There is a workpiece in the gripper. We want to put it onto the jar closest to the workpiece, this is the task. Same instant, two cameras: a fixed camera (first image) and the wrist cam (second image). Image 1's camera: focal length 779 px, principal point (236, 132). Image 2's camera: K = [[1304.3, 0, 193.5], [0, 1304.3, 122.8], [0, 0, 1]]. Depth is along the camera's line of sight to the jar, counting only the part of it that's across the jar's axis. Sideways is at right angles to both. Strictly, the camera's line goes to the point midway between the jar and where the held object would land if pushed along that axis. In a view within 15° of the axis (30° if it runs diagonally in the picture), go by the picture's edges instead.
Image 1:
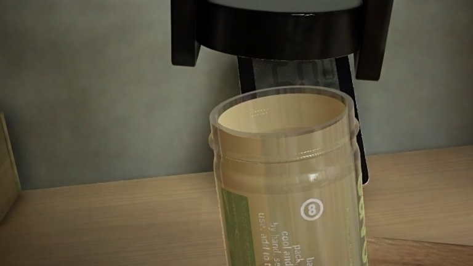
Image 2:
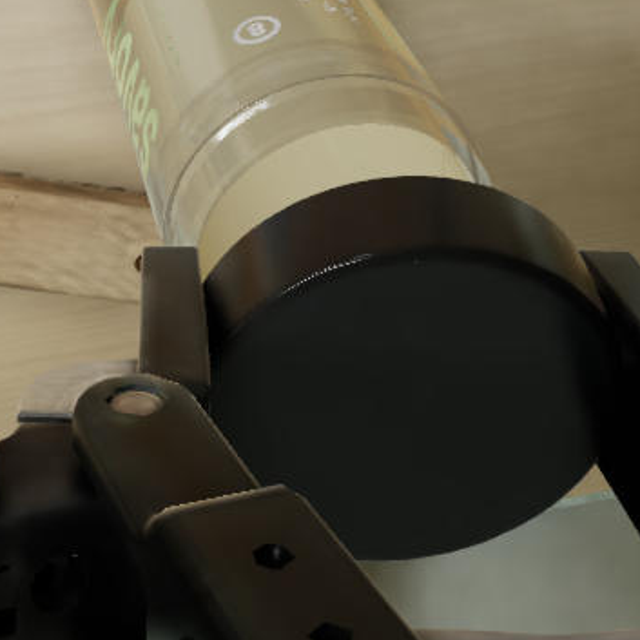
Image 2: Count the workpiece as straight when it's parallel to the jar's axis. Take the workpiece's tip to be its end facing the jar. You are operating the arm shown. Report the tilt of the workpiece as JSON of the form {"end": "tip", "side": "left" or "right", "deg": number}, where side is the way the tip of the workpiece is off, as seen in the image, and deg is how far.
{"end": "tip", "side": "right", "deg": 8.3}
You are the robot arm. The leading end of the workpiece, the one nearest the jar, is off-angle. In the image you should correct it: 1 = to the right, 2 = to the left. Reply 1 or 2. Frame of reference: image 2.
2
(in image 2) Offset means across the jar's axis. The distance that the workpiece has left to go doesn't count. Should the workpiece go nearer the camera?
No
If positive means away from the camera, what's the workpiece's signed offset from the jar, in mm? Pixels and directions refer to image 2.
-3.9 mm
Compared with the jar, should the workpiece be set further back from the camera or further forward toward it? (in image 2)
Further back
